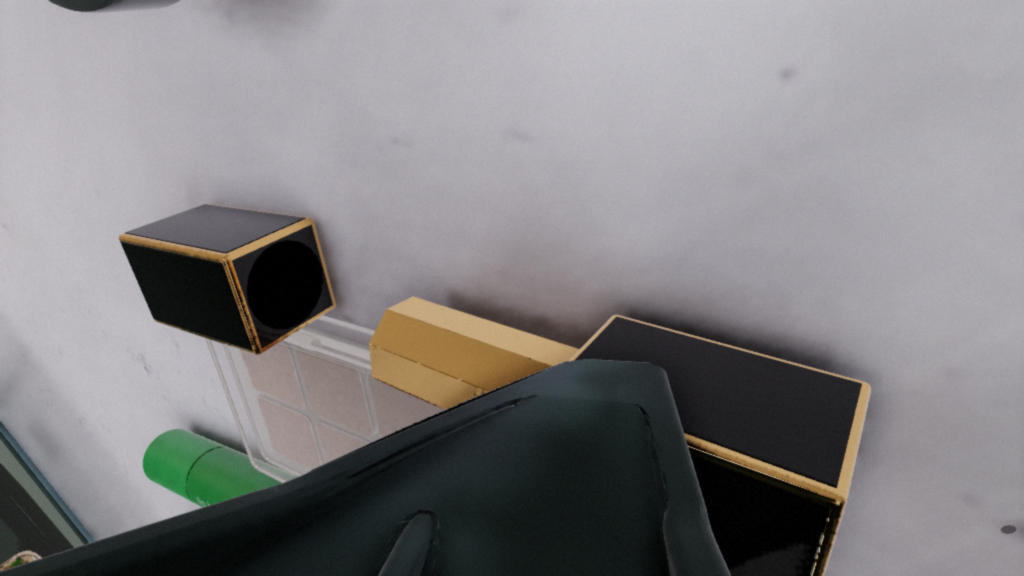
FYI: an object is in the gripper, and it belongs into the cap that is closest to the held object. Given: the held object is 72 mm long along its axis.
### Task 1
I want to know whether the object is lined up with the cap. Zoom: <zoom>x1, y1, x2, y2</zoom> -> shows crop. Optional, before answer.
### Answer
<zoom>160, 70, 540, 450</zoom>
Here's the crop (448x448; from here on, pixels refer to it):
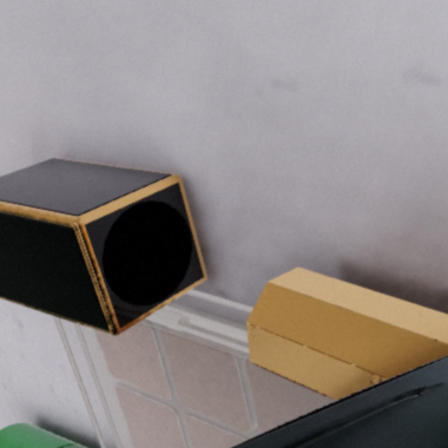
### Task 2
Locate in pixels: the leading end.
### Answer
(287, 321)
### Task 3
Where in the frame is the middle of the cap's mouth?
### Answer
(150, 253)
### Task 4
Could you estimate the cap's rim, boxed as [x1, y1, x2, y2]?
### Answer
[102, 200, 191, 305]
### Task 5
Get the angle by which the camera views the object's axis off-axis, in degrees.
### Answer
50
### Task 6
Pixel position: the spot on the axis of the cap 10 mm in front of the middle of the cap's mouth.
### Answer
(189, 262)
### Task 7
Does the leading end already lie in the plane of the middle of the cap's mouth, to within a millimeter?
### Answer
No
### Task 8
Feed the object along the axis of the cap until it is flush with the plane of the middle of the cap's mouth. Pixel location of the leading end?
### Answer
(153, 286)
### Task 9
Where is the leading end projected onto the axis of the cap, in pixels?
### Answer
(285, 283)
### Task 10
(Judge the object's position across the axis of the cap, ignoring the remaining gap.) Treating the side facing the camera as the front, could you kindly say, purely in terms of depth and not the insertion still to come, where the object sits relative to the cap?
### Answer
Behind it
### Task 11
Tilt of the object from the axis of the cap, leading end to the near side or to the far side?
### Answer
Far side
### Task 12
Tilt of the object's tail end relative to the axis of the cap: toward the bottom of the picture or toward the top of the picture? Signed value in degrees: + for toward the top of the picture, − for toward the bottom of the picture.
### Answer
-5
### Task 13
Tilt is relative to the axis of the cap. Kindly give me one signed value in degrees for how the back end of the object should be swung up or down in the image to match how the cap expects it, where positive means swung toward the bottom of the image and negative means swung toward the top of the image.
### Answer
-5°
